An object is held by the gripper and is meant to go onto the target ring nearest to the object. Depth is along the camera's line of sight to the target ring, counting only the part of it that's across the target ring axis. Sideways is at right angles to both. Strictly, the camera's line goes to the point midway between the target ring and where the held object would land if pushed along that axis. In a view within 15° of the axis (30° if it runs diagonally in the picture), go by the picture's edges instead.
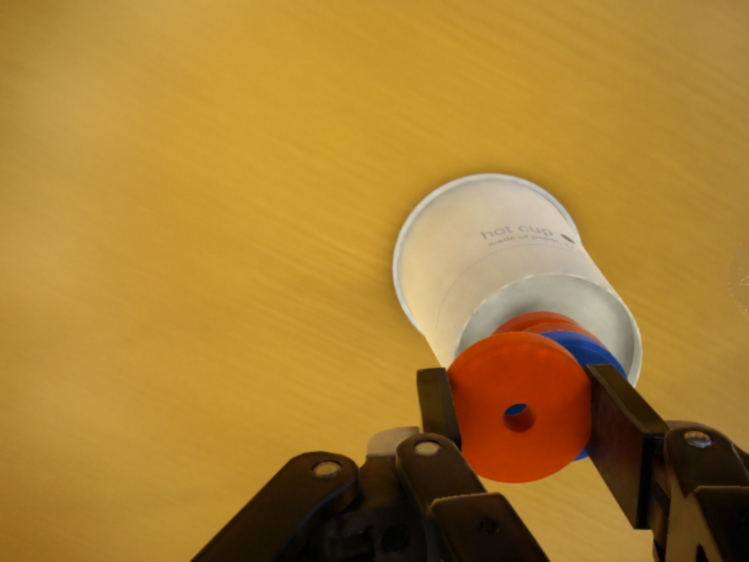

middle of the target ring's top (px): [563, 405]
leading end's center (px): [511, 399]
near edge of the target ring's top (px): [535, 350]
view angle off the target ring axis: 31.7°
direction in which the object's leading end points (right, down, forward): [0.00, -0.30, 0.96]
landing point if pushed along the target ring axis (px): [502, 378]

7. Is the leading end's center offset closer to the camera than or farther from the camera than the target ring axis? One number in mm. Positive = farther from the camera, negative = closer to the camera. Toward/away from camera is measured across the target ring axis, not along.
-15.4

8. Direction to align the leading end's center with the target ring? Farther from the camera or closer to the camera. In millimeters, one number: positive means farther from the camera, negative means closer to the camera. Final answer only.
15.4
